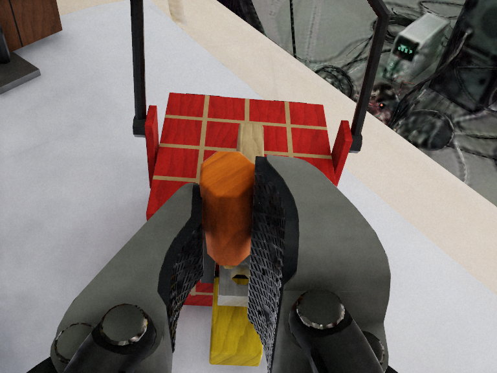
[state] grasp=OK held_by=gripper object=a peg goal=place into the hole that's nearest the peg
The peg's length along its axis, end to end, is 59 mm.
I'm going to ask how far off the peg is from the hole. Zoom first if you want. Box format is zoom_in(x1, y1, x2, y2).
zoom_in(160, 190, 310, 340)
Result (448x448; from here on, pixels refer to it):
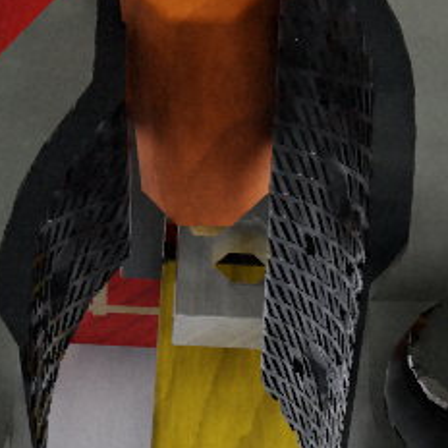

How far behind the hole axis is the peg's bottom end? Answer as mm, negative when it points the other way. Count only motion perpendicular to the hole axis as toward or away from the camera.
-2.6

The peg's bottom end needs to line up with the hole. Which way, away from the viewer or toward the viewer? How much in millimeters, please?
away, 2.6 mm

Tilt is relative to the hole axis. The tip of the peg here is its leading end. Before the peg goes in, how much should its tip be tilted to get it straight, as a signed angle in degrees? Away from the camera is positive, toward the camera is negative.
-13°

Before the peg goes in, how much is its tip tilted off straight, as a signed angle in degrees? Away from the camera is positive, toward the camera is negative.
+13°

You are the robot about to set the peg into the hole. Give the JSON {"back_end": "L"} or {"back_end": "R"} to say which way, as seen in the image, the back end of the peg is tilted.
{"back_end": "L"}

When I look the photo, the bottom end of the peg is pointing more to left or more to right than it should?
right

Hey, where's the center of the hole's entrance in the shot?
(244, 251)

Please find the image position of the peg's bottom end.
(207, 223)

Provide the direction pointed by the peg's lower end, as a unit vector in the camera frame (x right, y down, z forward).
[-0.03, 0.51, 0.86]

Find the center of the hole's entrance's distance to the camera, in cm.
17.4 cm

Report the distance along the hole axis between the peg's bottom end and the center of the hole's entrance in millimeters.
9.0 mm

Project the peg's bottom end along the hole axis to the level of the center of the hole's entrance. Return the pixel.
(202, 265)
